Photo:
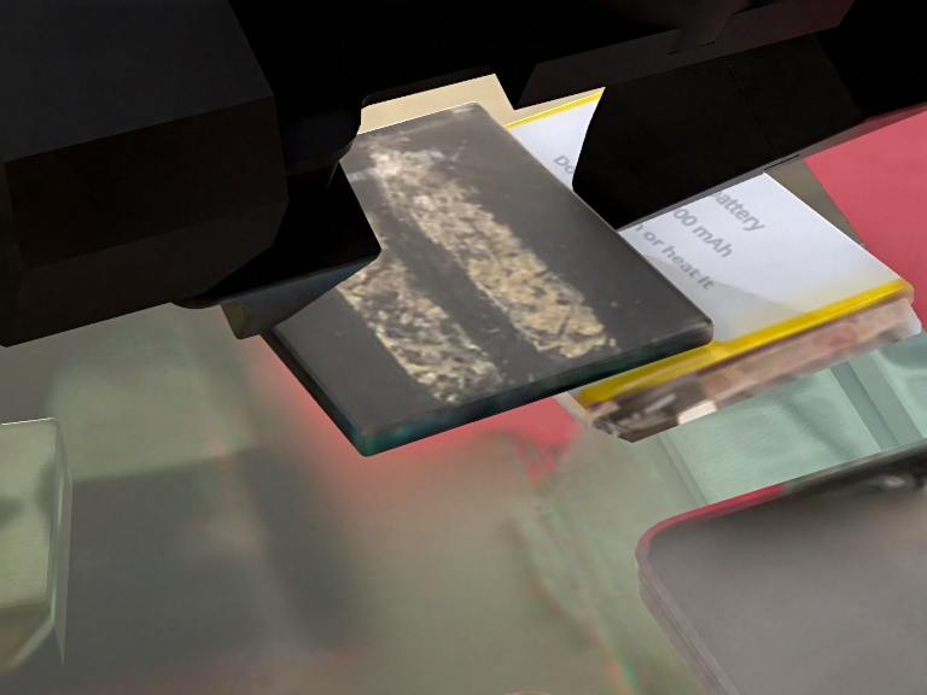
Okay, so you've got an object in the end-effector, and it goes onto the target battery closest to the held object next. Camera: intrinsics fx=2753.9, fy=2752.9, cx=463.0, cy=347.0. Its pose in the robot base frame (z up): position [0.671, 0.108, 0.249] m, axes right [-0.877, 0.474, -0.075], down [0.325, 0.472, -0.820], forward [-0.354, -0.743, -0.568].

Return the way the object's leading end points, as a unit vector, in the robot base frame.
[0.06, -0.06, -1.00]

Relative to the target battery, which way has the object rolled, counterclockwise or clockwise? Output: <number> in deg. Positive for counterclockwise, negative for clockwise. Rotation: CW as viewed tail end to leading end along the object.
0

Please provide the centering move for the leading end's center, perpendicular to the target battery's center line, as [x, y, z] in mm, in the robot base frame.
[-37.3, -3.7, 0.0]

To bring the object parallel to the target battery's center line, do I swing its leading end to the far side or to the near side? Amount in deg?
Near side, 1°

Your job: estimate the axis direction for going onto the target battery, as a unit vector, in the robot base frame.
[0.00, 0.00, -1.00]

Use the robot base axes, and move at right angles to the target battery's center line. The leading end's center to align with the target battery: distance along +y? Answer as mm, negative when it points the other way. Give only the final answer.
-3.7

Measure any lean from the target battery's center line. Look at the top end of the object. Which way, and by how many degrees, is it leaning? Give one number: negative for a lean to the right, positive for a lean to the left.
-4°

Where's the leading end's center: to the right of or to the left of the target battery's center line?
Left

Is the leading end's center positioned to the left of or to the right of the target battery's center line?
Left

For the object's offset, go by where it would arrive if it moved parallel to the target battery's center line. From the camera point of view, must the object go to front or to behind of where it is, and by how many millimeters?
To behind, 20.3 mm
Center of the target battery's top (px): (617, 227)
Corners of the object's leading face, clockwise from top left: (152, 211), (475, 118), (716, 344), (363, 463)
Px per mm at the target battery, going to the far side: 3.2
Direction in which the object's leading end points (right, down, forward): [0.00, 0.81, 0.59]
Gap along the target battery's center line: 6.5 mm
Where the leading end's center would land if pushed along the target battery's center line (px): (428, 310)
